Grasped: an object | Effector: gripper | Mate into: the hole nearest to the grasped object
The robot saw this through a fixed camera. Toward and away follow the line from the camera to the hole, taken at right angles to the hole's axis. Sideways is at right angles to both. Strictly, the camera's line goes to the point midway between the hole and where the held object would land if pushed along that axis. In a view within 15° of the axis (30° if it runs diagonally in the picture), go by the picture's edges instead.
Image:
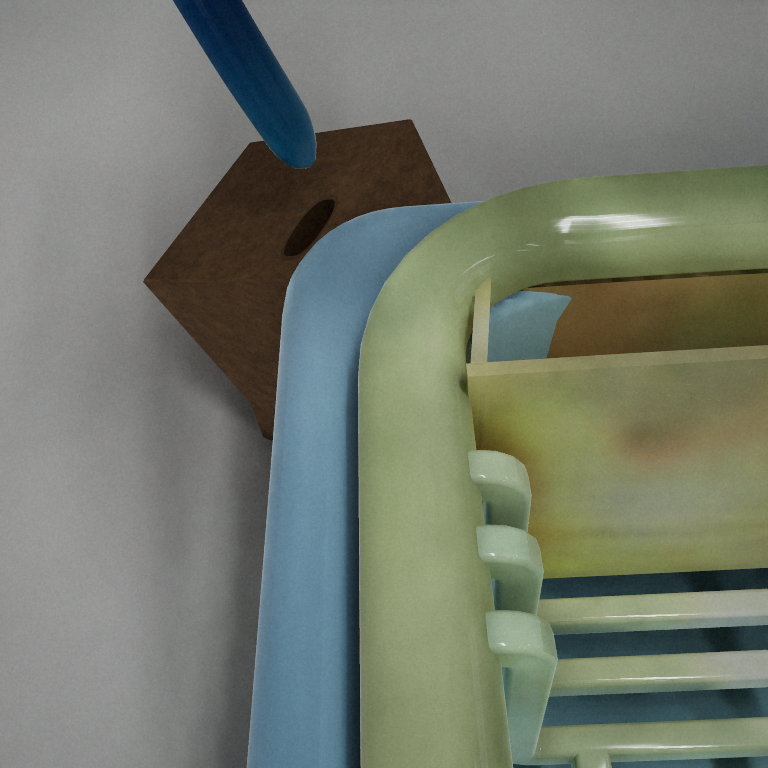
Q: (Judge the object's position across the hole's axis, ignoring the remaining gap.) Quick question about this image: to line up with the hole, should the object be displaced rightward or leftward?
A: It should be displaced leftward.
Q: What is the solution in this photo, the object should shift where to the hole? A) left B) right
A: A
